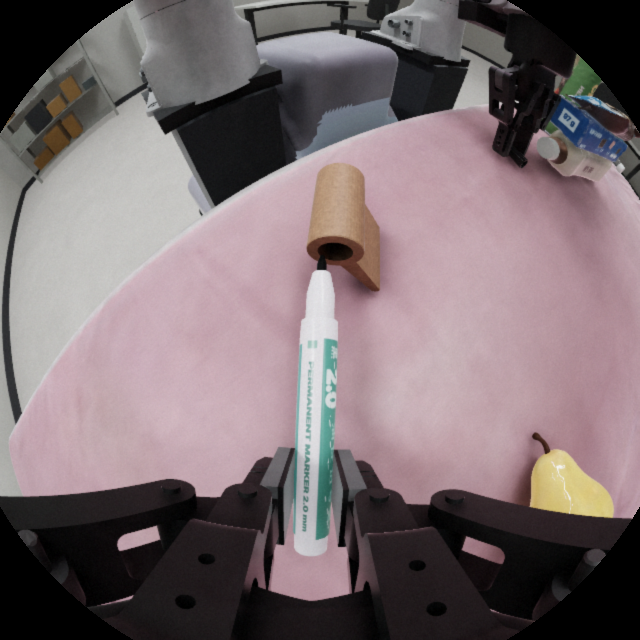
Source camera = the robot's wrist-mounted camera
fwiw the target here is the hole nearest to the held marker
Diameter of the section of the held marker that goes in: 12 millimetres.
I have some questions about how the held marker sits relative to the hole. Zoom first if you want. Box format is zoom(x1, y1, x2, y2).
zoom(250, 220, 380, 350)
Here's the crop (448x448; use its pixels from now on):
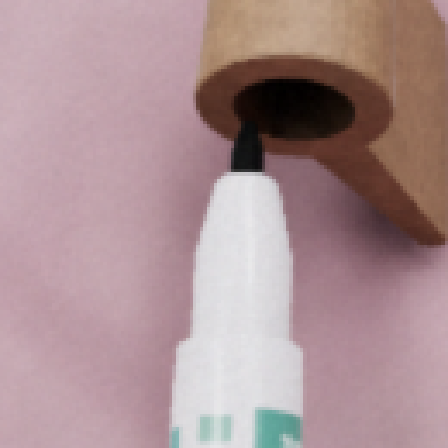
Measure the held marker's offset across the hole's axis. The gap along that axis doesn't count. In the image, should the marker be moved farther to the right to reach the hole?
Yes
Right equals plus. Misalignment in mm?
-5.7 mm
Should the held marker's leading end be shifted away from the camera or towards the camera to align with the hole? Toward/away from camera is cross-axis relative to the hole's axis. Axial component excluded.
towards
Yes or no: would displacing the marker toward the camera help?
Yes
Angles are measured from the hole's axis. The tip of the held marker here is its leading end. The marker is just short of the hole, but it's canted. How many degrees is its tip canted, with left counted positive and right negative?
+3°
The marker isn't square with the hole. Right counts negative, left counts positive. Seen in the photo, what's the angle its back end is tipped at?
-3°
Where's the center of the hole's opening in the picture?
(293,111)
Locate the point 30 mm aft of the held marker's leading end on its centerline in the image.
(240,341)
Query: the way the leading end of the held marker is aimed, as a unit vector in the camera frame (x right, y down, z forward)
[0.04, -0.96, 0.26]
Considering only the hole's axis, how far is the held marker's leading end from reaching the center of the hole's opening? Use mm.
1.3 mm
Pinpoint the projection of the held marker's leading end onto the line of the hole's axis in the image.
(293,119)
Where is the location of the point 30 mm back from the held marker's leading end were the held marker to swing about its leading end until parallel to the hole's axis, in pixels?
(226,340)
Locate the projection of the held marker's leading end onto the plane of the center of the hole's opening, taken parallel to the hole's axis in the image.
(250,116)
